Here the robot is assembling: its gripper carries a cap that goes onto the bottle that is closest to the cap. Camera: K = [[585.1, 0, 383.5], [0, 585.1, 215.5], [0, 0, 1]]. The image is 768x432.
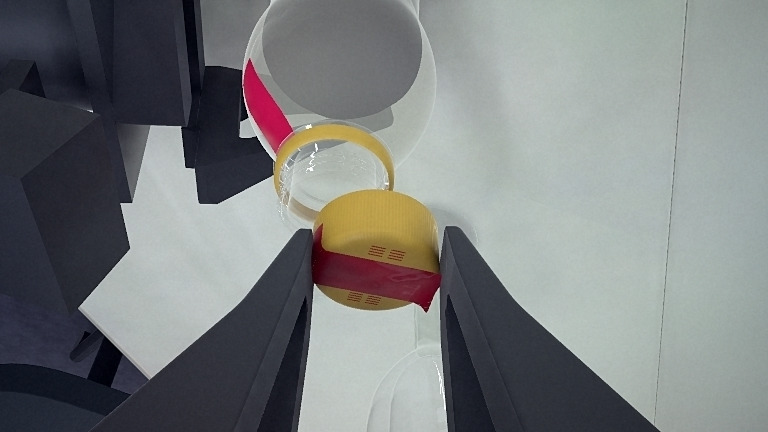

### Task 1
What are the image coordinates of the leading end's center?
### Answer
(375, 233)
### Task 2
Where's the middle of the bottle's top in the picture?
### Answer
(332, 214)
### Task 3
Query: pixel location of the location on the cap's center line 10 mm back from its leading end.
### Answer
(374, 266)
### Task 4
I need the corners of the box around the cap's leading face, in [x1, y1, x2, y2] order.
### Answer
[313, 189, 437, 272]
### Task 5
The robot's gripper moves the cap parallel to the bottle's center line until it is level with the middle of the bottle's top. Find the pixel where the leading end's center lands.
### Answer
(375, 220)
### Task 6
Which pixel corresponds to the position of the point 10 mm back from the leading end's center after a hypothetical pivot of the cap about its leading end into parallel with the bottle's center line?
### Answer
(375, 264)
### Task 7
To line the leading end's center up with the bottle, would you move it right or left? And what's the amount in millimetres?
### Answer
10.6 mm left
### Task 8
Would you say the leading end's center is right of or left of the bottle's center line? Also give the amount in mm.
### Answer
10.6 mm right
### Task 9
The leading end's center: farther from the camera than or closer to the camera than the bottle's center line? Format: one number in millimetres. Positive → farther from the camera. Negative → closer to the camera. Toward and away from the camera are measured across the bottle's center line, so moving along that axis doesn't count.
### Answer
+1.2
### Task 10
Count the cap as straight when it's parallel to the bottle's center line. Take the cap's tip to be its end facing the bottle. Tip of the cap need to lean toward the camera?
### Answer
No
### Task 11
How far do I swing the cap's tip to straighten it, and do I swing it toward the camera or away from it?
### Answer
4°, away from the camera
